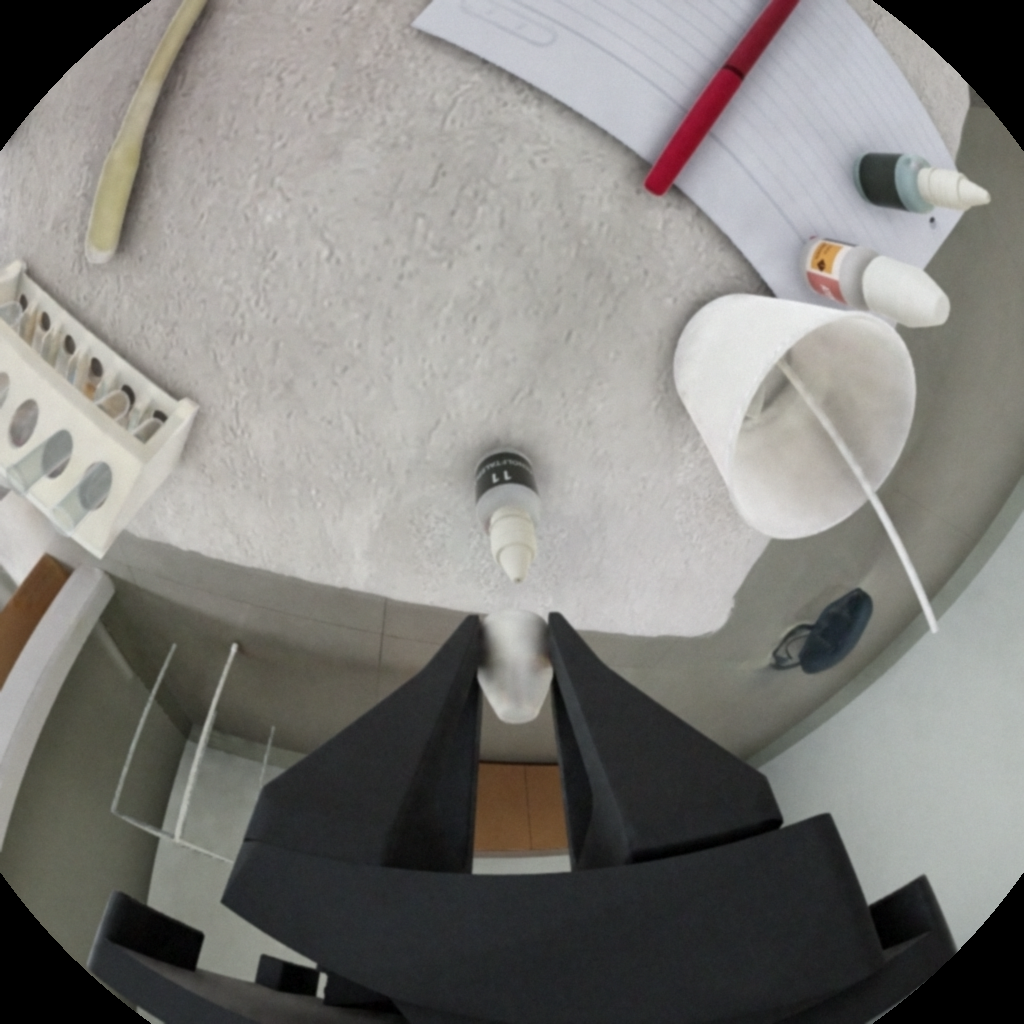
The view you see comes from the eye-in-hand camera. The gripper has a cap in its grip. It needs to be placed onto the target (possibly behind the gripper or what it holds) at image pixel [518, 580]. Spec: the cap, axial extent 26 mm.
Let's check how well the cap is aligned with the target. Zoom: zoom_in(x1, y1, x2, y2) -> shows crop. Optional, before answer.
zoom_in(380, 500, 620, 740)
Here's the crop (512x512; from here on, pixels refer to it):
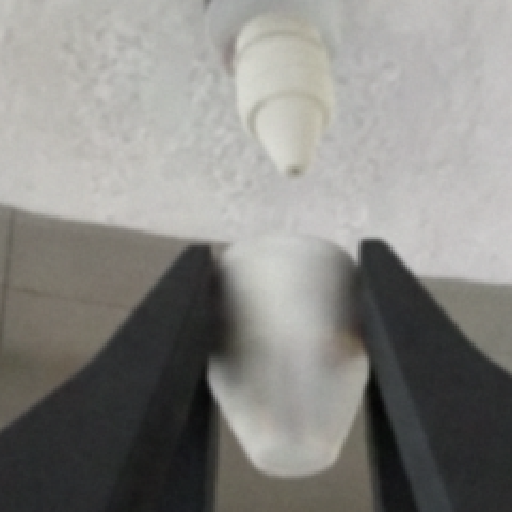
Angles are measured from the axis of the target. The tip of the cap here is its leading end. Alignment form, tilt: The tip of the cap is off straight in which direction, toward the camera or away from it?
The tip is off straight by 2° away from the camera.
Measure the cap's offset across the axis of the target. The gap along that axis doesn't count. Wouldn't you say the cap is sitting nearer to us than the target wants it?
No
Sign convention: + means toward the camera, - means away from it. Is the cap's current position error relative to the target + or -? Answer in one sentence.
The error is -.
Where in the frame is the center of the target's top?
[295, 171]
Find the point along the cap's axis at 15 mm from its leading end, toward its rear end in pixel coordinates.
[289, 381]
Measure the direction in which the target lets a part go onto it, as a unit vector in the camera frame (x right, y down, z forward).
[-0.06, -0.61, 0.79]
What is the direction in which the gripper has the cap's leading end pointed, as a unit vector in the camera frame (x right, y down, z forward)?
[-0.05, -0.57, 0.82]
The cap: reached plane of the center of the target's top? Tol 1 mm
no
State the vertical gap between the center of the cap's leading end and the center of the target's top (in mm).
12
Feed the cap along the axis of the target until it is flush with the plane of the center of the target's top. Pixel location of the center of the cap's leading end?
[277, 207]
